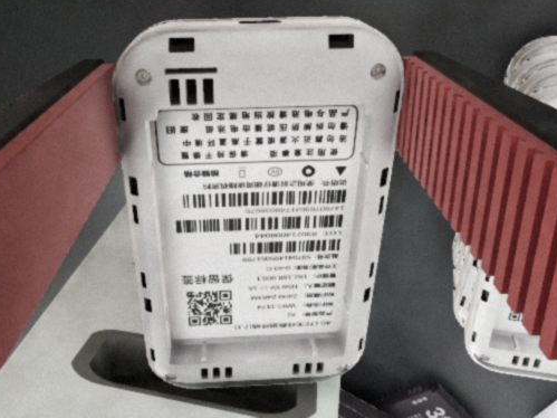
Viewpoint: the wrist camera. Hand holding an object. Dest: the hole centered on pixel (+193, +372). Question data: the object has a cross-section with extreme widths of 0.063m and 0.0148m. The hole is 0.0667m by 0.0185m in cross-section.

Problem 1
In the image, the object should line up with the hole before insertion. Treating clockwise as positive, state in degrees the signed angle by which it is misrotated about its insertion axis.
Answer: -16.0°

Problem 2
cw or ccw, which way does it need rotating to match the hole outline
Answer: cw

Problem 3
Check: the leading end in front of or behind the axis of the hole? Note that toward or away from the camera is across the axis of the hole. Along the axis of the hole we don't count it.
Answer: In front

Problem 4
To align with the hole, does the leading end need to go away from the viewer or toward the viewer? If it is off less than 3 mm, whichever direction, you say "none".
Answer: Away

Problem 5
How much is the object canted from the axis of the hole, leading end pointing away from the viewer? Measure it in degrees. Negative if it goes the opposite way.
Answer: +1.2

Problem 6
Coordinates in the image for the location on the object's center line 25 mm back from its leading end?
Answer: (255, 314)

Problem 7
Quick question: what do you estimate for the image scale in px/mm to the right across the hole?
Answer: 3.2

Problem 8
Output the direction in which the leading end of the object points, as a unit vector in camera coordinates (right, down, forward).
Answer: [0.01, 0.88, 0.48]

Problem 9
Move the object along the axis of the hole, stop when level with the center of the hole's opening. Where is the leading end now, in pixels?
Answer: (255, 379)
